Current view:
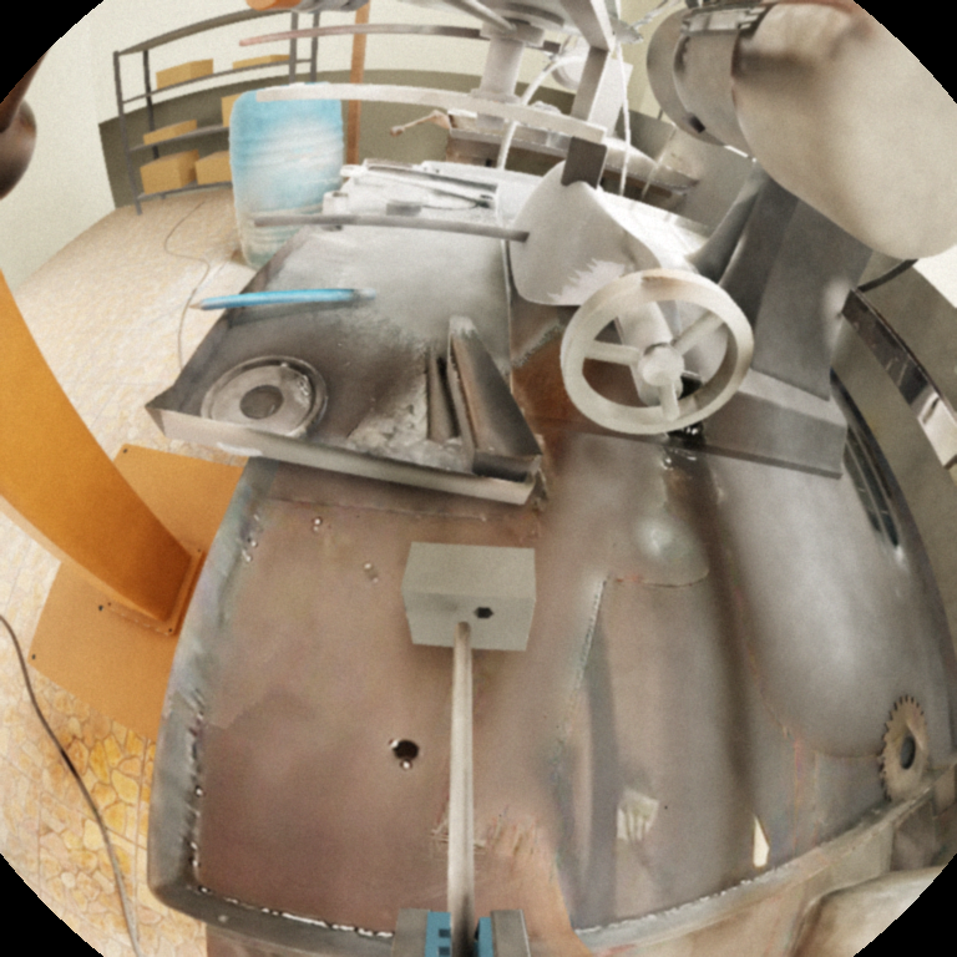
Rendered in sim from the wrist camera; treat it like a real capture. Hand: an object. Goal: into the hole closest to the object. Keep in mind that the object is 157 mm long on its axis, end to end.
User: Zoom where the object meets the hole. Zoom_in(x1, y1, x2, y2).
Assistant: zoom_in(430, 600, 560, 730)
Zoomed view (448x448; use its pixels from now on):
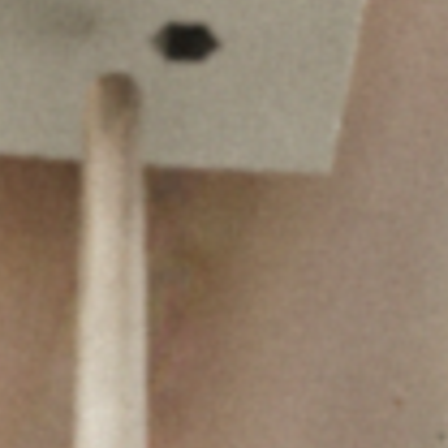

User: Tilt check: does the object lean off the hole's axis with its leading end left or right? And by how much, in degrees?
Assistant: left, 4.1°

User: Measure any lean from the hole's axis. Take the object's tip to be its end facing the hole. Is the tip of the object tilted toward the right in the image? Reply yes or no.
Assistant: no

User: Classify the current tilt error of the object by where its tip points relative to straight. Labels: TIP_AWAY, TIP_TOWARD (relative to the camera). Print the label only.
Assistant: TIP_AWAY

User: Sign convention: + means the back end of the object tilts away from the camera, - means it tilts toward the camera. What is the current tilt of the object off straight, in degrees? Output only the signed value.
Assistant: -11.3

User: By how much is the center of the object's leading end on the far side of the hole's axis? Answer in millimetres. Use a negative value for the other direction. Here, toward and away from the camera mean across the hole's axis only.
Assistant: -3.2

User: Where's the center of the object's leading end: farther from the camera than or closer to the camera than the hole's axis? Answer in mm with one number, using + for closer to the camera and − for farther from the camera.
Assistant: 3.2

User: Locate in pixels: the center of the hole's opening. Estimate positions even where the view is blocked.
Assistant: [184, 42]

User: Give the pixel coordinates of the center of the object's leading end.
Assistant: [113, 91]

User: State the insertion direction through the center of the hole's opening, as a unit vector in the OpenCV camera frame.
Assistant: [0.07, -0.61, 0.79]

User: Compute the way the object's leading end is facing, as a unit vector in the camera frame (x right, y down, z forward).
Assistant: [-0.02, -0.45, 0.89]

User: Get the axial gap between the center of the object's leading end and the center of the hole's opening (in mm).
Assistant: 8.6 mm

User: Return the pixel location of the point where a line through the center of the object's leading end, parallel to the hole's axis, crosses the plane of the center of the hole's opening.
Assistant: [121, 19]
